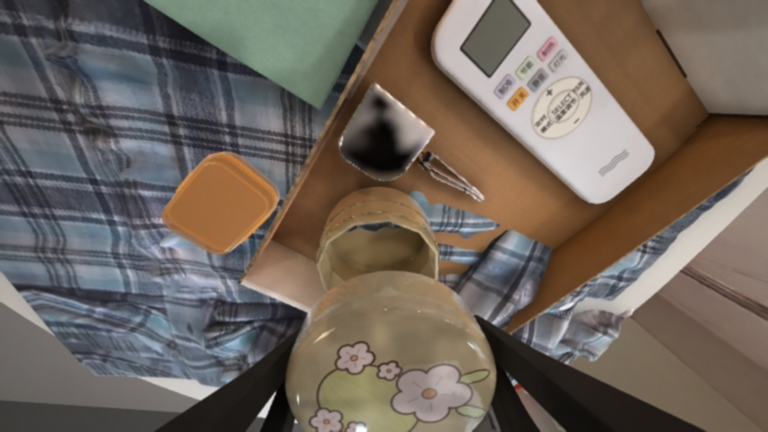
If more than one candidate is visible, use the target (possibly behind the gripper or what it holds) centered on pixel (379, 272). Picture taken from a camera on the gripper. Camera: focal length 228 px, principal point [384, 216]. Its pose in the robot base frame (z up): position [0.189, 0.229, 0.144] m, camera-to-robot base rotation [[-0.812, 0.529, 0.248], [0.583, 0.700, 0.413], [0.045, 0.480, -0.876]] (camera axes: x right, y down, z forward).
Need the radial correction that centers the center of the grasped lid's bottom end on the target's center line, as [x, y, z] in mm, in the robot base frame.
[-0.5, -6.3, 0.0]
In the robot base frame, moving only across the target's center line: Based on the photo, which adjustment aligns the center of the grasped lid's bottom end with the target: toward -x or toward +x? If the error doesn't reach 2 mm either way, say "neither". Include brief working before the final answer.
Move to the right ≈ -3.1 mm, along [-0.83, 0.55, 0.00]
Move away from the viewer ≈ -5.5 mm, along [0.55, 0.83, 0.00]
x: -3.1 × -0.83 + -5.5 × 0.55 = -0.5 mm
So: neither
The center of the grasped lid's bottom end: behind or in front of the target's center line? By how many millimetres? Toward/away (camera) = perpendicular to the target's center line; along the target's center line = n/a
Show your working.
Leading end at [389, 350], target at [379, 272]
Gap along the axis ≈ 41.0 mm
Pushed straight on, it lands at [384, 279]
Its miss has a component of 7.3 px away from the viewer
Scale that way ≈ 1.32 px/mm
Offset = 7.3 / 1.32 = 5.5 mm
So: behind, 5.5 mm
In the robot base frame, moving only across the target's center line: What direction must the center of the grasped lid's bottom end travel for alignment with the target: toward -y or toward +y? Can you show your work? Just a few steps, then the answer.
Move to the right ≈ -3.1 mm, along [-0.83, 0.55, 0.00]
Move away from the viewer ≈ -5.5 mm, along [0.55, 0.83, 0.00]
y: -3.1 × 0.55 + -5.5 × 0.83 = -6.3 mm
So: -y
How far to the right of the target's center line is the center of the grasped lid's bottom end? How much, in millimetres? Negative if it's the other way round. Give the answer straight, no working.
3.1
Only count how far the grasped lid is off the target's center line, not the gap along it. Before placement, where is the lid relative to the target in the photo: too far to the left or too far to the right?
It's too far to the right.
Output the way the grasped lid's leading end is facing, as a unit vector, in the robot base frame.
[0.11, 0.18, -0.98]
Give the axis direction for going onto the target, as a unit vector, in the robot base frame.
[0.00, 0.00, -1.00]
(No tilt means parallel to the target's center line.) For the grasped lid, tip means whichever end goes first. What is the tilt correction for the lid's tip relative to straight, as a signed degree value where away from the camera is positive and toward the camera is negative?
-12°
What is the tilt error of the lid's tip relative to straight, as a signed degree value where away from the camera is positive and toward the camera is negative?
+12°
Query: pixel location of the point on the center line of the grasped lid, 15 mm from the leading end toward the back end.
[391, 386]
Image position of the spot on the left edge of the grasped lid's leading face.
[299, 355]
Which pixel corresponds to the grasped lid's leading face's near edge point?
[386, 270]
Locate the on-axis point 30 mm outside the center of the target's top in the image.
[380, 319]
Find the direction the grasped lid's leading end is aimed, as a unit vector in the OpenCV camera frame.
[-0.03, -0.29, 0.96]
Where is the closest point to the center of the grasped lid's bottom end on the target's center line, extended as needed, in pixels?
[381, 342]
